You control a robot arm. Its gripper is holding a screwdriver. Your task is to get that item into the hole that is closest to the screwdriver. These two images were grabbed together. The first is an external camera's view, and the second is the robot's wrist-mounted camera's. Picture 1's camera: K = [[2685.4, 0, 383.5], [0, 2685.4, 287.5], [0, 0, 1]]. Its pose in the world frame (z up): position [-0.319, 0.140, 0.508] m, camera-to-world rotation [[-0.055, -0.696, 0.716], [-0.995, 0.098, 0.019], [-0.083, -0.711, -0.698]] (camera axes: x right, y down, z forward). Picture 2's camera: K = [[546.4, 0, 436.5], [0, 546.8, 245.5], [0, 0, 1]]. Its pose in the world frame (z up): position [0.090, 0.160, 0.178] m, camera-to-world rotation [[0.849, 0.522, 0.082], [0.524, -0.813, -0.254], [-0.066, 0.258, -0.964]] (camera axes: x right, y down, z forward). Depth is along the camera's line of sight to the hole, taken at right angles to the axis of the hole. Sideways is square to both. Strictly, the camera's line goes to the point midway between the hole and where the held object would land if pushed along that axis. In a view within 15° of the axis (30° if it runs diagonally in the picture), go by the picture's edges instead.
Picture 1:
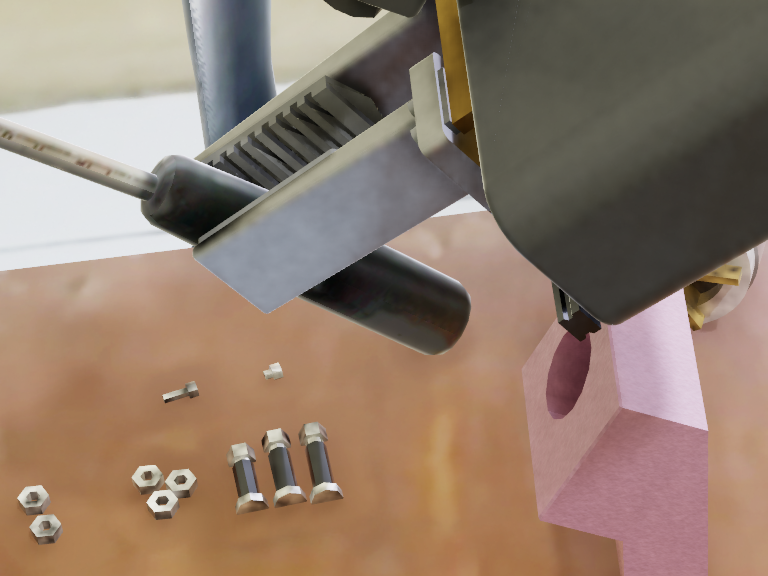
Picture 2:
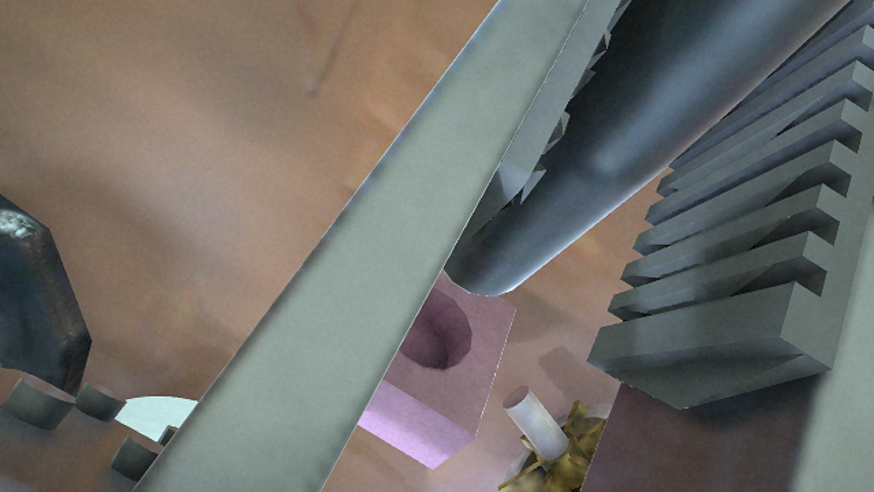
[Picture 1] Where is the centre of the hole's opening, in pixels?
(568, 371)
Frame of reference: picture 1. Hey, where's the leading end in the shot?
(454, 323)
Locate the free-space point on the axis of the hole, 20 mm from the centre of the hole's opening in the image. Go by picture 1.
(490, 350)
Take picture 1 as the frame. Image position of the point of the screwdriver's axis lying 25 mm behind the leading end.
(362, 282)
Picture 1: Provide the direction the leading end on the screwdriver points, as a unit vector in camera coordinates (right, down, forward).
[0.82, 0.36, 0.45]
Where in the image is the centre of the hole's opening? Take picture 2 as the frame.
(429, 325)
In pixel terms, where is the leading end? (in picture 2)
(474, 258)
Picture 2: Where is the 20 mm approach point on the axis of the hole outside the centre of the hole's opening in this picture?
(469, 279)
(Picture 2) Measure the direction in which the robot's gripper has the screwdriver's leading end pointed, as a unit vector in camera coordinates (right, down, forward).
[-0.34, 0.47, 0.81]
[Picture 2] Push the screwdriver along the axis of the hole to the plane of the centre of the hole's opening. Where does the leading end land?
(404, 342)
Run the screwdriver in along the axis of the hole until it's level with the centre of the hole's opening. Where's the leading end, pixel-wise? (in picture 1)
(585, 359)
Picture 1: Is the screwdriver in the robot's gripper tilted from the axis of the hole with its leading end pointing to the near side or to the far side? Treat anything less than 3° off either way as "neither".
Far side
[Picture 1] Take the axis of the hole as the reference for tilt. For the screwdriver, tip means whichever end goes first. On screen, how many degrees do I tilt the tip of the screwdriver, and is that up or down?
7°, up
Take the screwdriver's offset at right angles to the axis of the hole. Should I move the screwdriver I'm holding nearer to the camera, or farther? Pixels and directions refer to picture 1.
I should move it farther.
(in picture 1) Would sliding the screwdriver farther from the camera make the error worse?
No
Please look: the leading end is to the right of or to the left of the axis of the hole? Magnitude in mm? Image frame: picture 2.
Left, 1.9 mm
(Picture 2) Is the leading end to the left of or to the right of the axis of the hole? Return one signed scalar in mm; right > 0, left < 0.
-1.9
